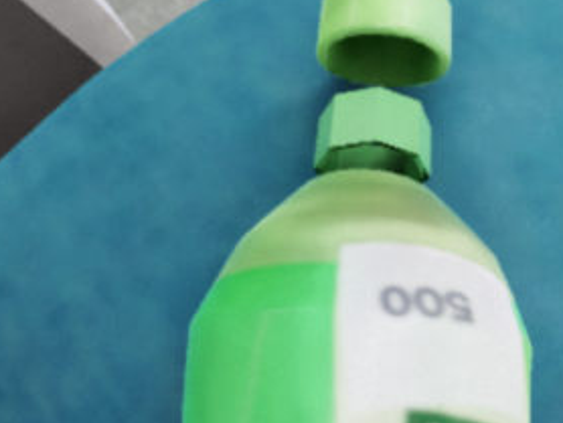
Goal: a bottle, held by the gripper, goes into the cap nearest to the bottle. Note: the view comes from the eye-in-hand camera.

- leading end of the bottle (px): (375, 120)
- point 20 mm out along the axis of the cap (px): (376, 141)
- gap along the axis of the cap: 13.1 mm
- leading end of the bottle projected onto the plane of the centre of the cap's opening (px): (379, 72)
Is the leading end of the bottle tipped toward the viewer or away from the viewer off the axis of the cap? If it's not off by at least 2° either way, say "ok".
away
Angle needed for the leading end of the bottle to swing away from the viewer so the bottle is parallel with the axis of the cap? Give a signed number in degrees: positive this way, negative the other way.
-15
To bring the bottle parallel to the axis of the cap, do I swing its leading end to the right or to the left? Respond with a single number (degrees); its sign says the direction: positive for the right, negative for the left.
1
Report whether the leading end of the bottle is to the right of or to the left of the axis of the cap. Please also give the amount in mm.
0.6 mm left
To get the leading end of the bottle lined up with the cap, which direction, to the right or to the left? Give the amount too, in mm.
0.6 mm right
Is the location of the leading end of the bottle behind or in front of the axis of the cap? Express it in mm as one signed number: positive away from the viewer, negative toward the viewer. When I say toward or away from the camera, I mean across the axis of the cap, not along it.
5.7
